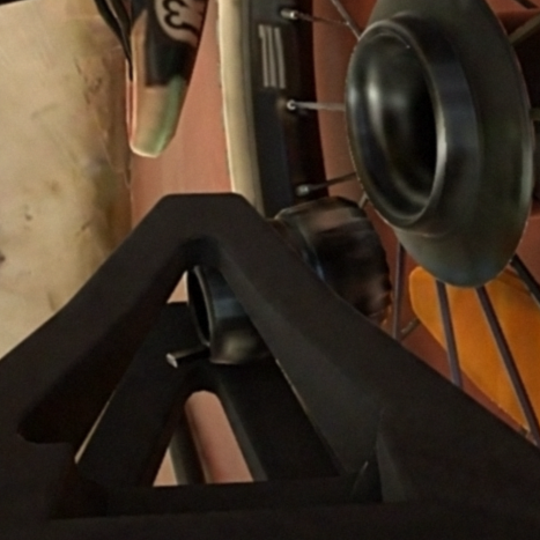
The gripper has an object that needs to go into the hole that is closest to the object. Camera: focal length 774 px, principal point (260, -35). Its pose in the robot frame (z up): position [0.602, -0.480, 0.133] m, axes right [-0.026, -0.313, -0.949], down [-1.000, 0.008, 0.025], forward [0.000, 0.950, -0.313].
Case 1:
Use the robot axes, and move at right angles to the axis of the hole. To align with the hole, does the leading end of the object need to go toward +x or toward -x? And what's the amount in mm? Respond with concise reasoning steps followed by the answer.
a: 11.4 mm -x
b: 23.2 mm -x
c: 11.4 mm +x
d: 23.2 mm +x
Move toward the bottom of the picture ≈ -22.8 mm, along [-0.95, -0.31, 0.00]
Move further from the camera ≈ -5.1 mm, along [-0.31, 0.95, 0.00]
x: -22.8 × -0.95 + -5.1 × -0.31 = 23.2 mm
Answer: d
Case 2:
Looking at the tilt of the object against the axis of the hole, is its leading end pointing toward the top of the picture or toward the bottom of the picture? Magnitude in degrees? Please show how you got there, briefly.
Leading end at (362, 259)
30 mm back along its center line: (203, 305)
If it were straight, that would be at (200, 285)
The difference has a component of 19.7 px toward the bottom of the picture
At about 6.46 px/mm, that's 19.7 / 6.46 = 3.0 mm
Its rear end leans asin(3.0 / 30) = 6° that way, so its leading end points toward the top of the picture
Answer: up, 6°
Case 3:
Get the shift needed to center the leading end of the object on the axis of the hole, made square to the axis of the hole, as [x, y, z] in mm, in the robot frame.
[23.2, 2.3, 0.0]
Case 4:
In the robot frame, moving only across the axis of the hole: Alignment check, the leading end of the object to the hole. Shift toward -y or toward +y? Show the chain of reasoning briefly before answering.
Move toward the bottom of the picture ≈ -22.8 mm, along [-0.95, -0.31, 0.00]
Move further from the camera ≈ -5.1 mm, along [-0.31, 0.95, 0.00]
y: -22.8 × -0.31 + -5.1 × 0.95 = 2.2 mm
Answer: +y
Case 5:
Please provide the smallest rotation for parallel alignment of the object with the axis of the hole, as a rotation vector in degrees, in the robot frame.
[-3, 5, 0]
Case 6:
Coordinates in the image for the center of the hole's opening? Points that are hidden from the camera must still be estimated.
(386, 124)
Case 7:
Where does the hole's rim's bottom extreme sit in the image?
(402, 221)
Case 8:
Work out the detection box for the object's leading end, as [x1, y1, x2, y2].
[333, 194, 396, 327]
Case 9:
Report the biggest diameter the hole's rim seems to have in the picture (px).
190 px
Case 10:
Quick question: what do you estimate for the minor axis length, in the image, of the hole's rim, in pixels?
84 px
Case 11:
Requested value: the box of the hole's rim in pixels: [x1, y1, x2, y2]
[347, 32, 434, 220]
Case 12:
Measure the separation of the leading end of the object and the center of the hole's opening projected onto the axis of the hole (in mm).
6.5 mm
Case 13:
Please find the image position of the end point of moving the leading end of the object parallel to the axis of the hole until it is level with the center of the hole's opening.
(395, 254)
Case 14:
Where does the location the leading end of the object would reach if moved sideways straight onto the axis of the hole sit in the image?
(354, 127)
